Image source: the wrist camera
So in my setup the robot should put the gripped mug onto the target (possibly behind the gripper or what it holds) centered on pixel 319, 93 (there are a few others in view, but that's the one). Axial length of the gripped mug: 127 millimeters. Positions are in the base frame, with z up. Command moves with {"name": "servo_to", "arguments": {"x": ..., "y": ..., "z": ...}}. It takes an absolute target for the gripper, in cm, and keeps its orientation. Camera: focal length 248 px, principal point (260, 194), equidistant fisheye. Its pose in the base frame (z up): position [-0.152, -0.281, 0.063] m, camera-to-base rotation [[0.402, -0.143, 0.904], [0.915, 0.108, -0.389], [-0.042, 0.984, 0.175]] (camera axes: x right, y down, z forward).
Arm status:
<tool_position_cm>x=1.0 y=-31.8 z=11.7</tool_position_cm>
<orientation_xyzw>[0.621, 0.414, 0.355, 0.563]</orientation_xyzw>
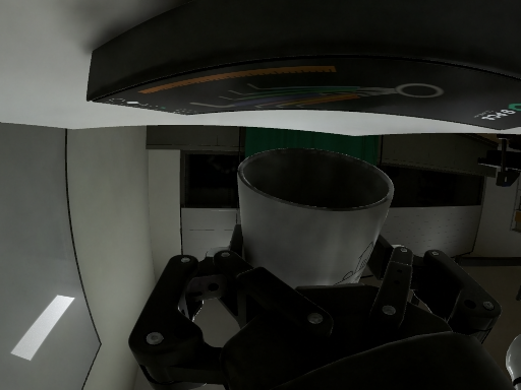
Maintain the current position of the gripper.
{"name": "servo_to", "arguments": {"x": 1.0, "y": -31.8, "z": 11.7}}
